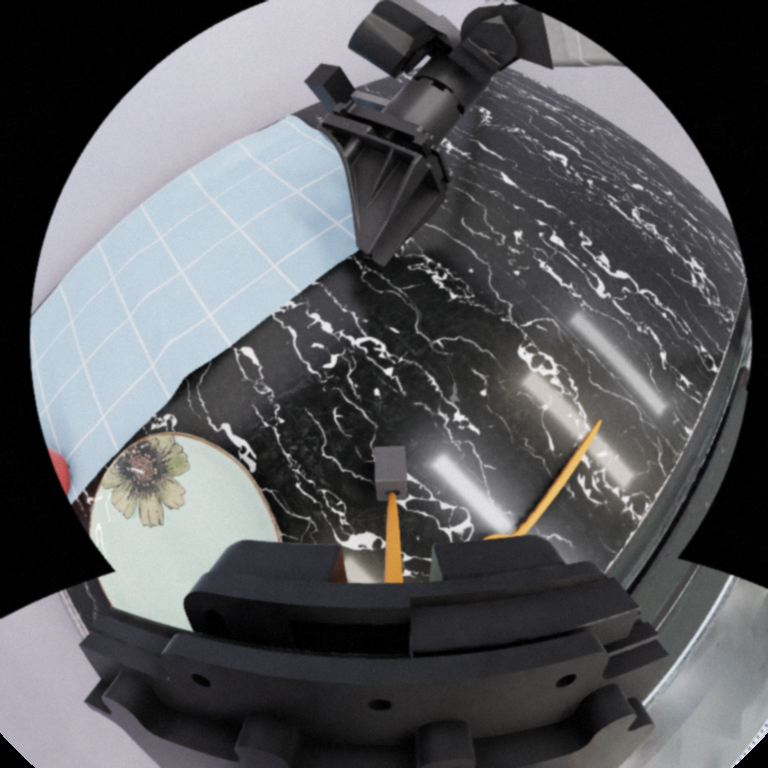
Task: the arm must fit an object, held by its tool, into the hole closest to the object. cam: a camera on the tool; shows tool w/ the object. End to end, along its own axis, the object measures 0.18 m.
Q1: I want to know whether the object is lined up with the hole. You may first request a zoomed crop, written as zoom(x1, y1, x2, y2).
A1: zoom(330, 460, 430, 560)
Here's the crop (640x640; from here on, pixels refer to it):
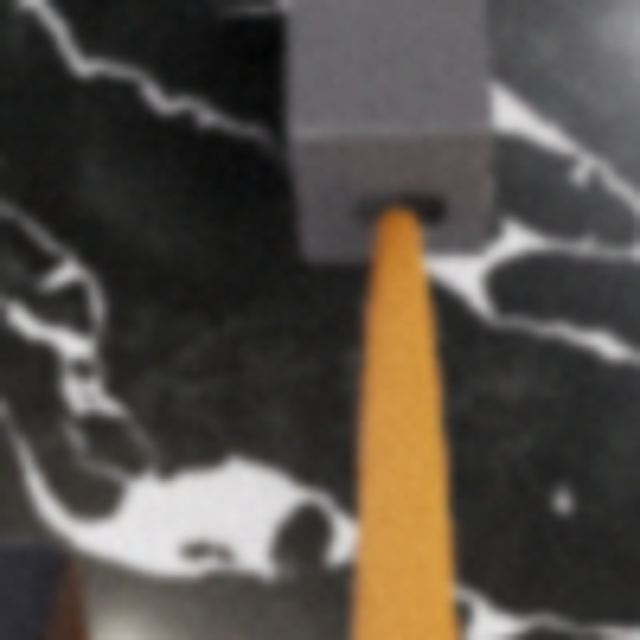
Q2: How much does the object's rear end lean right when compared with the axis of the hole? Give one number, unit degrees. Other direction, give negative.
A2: -1
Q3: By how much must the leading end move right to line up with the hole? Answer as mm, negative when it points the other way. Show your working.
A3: Leading end at [397, 214], hole at [400, 211]
Gap along the axis ≈ 0.9 mm
Pushed straight in, it lands at [397, 206]
Its miss has a component of 2.9 px left
Scale that way ≈ 9.81 px/mm
Offset = 2.9 / 9.81 = 0.3 mm
Answer: +0.3
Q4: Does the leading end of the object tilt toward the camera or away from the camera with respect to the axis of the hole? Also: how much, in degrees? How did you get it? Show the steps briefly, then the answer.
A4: If it were straight, the object would be seen about 66° from end-on
It's seen about 42° from end-on
Its rear end leans 66 - 42 = 24° toward the camera, so its leading end points away from the camera
Answer: Away, 24 degrees
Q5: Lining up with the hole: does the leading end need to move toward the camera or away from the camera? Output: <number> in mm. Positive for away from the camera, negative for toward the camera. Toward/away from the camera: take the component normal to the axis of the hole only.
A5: +1.5
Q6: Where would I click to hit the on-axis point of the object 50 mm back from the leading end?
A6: [404, 598]
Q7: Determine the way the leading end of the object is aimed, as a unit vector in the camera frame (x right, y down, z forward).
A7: [0.01, -0.42, 0.91]
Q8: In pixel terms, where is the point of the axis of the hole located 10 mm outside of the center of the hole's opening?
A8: [403, 301]
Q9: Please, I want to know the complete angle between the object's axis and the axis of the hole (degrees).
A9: 24 degrees
